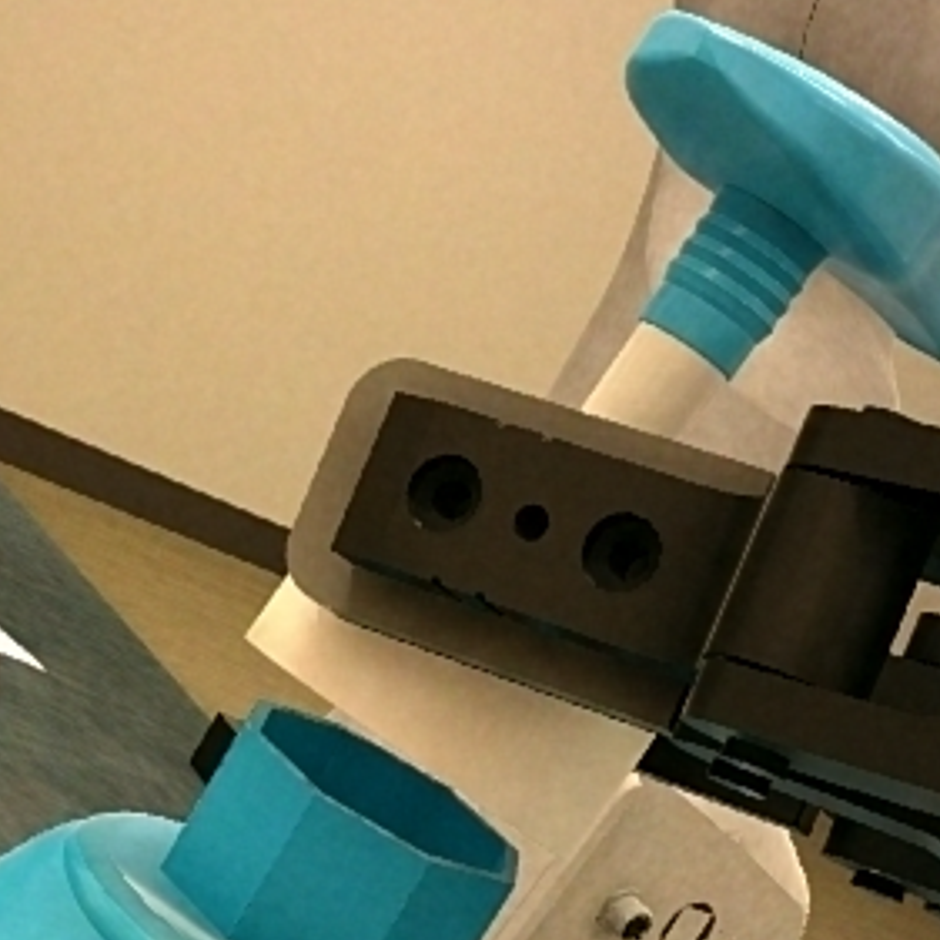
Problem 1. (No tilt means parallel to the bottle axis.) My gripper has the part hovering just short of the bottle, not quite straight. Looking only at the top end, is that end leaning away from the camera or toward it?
Away from the camera.

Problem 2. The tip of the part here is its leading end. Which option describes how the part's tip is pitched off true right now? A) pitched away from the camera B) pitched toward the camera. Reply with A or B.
B

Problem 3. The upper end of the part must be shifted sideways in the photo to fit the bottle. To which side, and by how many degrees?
Left, 4°

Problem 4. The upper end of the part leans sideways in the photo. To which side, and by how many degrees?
Right, 4°

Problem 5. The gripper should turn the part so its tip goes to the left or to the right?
So the tip goes to the right.
